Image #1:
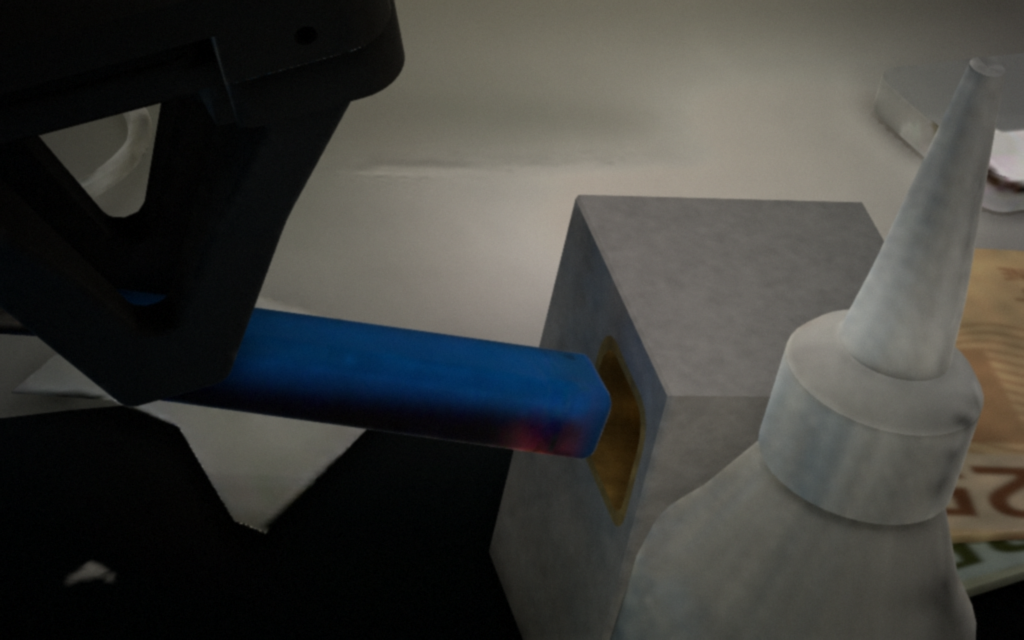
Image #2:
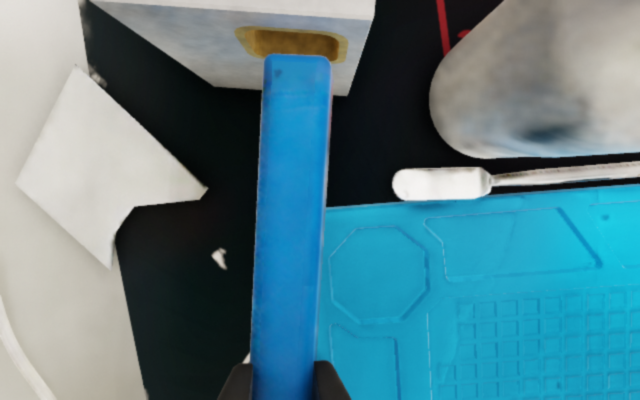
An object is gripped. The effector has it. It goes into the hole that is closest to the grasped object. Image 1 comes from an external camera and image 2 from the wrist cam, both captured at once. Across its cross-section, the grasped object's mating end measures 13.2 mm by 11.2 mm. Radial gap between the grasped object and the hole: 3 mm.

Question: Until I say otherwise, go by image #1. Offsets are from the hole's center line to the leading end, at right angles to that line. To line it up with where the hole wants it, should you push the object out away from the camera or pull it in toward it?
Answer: Push out
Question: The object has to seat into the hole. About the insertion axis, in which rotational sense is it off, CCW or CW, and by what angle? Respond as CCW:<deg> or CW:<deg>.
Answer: CCW:6
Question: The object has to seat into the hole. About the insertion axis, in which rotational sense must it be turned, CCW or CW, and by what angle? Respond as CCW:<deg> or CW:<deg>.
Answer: CW:6
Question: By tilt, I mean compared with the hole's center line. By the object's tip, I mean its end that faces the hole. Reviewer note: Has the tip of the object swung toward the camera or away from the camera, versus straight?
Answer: The tip has swung 7° away from the camera.
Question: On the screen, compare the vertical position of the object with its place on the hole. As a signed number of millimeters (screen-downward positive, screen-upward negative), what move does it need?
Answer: +2.8 mm
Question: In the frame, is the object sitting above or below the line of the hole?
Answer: Above
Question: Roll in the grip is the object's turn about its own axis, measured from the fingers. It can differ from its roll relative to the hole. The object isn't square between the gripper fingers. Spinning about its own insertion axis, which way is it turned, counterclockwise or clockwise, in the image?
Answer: counterclockwise
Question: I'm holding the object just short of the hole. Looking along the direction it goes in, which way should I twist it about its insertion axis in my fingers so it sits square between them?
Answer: Clockwise
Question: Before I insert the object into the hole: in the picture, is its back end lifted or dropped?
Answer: Lifted
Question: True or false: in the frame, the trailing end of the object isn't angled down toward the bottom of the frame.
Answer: True
